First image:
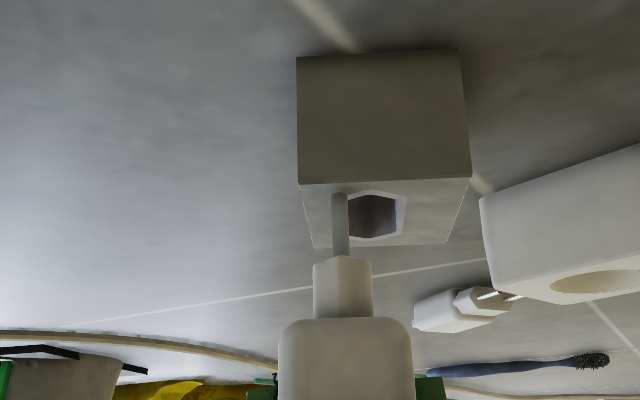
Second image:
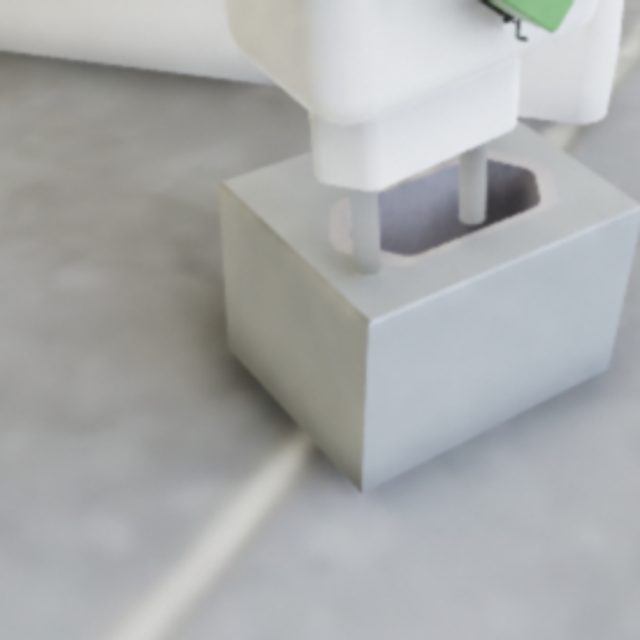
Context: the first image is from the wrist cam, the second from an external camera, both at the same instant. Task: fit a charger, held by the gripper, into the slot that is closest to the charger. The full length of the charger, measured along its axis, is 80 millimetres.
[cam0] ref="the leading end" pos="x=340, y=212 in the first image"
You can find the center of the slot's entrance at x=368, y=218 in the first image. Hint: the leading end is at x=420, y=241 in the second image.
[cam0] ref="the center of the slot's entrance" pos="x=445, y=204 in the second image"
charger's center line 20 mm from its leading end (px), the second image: x=418, y=122
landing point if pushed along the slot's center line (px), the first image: x=339, y=205
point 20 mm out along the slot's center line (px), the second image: x=456, y=85
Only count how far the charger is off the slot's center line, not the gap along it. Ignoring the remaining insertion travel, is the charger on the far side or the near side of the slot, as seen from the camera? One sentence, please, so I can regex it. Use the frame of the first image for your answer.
It is on the near side.
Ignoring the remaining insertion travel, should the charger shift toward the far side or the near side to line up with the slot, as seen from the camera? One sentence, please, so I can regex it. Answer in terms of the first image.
It should shift toward the far side.
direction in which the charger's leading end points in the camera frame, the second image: [0.03, 0.70, 0.71]
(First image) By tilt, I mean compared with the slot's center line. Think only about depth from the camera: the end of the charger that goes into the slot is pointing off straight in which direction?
Away from the camera
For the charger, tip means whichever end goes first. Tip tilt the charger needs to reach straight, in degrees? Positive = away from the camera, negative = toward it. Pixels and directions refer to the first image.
-6°
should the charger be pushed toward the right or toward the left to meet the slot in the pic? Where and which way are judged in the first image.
toward the right
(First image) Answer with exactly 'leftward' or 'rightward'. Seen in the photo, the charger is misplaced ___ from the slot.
leftward
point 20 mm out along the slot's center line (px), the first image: x=372, y=293
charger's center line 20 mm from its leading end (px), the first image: x=342, y=289
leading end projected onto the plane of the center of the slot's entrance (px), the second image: x=420, y=251
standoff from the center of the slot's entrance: 1.8 mm
